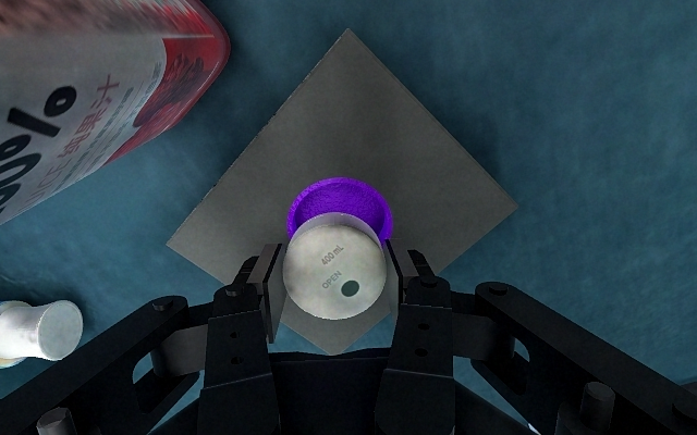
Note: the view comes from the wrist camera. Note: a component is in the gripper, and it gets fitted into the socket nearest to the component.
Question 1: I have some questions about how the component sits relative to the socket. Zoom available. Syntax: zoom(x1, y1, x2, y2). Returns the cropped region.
zoom(240, 120, 440, 320)
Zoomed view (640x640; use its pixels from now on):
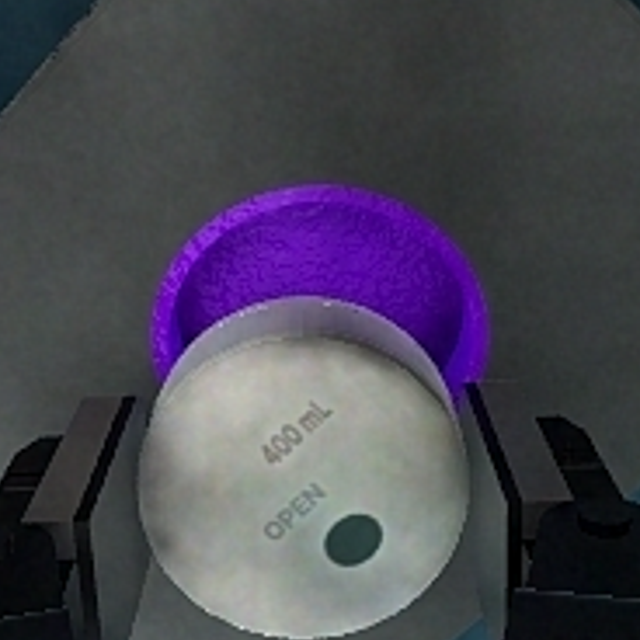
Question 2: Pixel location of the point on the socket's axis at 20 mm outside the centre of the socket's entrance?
(321, 416)
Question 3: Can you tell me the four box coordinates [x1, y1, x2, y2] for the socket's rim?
[168, 201, 471, 471]
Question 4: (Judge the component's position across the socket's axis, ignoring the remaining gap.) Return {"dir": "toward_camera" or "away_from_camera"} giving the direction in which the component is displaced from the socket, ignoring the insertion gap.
{"dir": "away_from_camera"}
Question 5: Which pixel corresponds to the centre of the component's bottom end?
(304, 440)
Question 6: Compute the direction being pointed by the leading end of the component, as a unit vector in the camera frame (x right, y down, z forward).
[-0.03, -0.28, 0.96]
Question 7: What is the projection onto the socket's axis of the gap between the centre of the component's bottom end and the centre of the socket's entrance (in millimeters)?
13.7 mm
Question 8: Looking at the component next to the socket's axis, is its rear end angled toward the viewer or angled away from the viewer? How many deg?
Toward, 10 degrees
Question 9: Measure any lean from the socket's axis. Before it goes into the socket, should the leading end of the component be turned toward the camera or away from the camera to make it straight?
toward
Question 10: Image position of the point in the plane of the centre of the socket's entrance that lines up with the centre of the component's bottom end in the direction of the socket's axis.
(305, 390)
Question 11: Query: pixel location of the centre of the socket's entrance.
(320, 343)
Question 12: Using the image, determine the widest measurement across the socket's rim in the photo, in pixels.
303 px
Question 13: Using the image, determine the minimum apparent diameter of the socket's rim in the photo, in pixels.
269 px
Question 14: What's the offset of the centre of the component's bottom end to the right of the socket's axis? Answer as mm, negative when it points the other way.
-2.1
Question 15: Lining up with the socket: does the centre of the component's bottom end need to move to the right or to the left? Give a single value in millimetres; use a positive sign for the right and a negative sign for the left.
2.1
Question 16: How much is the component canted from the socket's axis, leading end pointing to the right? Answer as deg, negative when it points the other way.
0
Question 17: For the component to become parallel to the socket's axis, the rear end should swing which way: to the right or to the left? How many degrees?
0 degrees
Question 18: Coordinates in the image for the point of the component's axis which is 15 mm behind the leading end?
(304, 487)
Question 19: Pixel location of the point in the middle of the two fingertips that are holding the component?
(304, 477)
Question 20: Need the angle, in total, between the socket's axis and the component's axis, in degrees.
10 degrees
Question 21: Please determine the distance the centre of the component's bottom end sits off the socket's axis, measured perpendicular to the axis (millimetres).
7.8 mm
